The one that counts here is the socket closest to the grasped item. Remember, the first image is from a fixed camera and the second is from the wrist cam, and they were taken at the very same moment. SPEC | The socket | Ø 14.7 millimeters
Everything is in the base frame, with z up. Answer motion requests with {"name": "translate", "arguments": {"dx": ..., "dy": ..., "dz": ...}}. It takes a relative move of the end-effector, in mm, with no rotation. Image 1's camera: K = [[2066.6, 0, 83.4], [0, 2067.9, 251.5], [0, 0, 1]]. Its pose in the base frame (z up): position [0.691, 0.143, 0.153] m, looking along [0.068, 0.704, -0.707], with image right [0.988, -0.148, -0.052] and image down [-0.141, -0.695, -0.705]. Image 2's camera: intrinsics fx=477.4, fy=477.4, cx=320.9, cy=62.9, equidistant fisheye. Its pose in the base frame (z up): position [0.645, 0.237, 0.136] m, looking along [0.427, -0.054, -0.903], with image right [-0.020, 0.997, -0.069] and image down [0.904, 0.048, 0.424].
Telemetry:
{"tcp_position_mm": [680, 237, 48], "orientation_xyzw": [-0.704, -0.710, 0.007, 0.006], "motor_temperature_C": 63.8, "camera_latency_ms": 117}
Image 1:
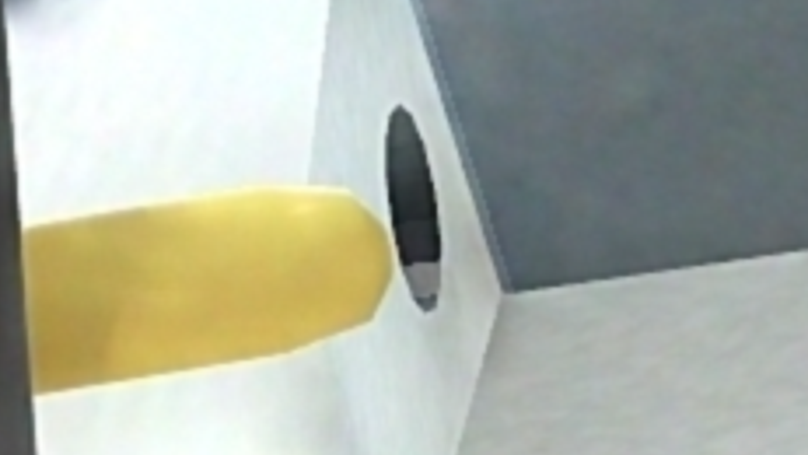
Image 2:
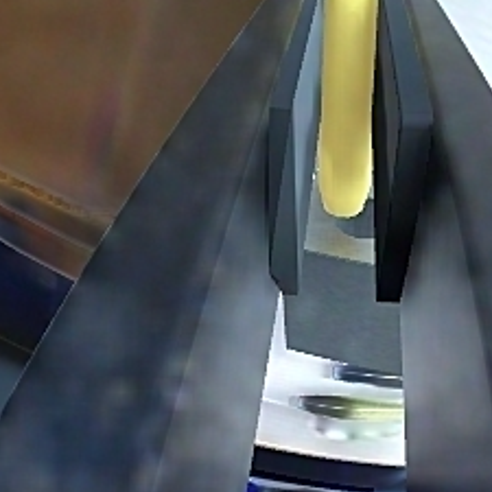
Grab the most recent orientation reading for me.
[-0.704, -0.710, 0.007, 0.006]
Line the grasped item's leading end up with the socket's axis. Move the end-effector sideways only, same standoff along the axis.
{"name": "translate", "arguments": {"dx": 0, "dy": 5, "dz": -2}}
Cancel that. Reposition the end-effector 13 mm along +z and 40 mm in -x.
{"name": "translate", "arguments": {"dx": -40, "dy": 0, "dz": 13}}
